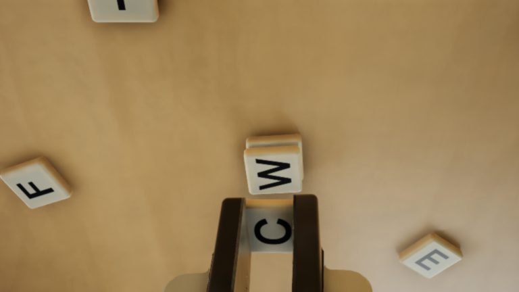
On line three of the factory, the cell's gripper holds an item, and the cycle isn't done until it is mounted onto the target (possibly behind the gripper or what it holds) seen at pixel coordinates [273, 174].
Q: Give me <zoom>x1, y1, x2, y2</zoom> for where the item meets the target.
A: <zoom>200, 150, 340, 290</zoom>
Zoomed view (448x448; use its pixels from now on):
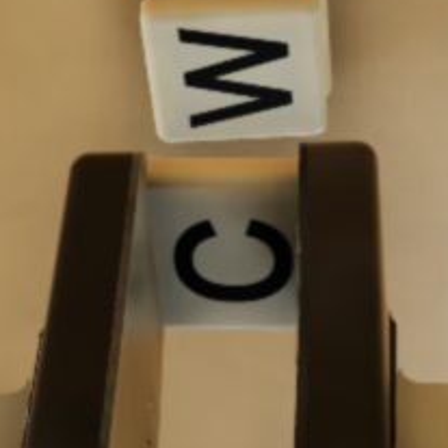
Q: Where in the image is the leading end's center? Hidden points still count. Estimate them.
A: [234, 232]
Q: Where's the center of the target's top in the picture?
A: [235, 79]
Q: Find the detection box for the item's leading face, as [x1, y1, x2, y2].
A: [134, 153, 329, 307]
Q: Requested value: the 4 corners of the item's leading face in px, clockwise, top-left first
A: [134, 153], [329, 153], [329, 307], [145, 305]
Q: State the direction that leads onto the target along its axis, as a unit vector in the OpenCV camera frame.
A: [0.03, -0.63, 0.78]
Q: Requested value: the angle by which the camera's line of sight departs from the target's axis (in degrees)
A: 42.0
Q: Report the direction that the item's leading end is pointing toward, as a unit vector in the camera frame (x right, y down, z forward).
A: [0.07, -0.47, 0.88]
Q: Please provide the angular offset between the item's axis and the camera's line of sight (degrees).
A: 37.0
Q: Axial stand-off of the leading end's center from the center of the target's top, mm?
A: 18 mm
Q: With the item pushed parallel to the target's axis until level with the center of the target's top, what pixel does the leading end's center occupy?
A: [235, 110]
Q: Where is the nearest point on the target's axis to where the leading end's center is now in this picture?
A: [234, 199]
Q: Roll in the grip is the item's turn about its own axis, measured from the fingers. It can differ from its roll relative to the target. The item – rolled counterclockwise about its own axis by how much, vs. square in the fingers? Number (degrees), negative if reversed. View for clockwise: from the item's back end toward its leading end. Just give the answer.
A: -1.9
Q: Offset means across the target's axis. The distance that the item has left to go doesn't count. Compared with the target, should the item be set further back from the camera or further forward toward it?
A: Further forward
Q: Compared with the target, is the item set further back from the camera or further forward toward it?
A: Further back
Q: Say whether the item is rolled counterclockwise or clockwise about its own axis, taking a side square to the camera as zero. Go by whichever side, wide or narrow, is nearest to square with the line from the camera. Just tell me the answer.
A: counterclockwise
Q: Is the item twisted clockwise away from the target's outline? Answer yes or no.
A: Yes
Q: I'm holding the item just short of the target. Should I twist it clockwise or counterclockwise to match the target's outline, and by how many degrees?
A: Counterclockwise, 2.4 degrees.
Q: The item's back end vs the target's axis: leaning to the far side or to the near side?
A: near side
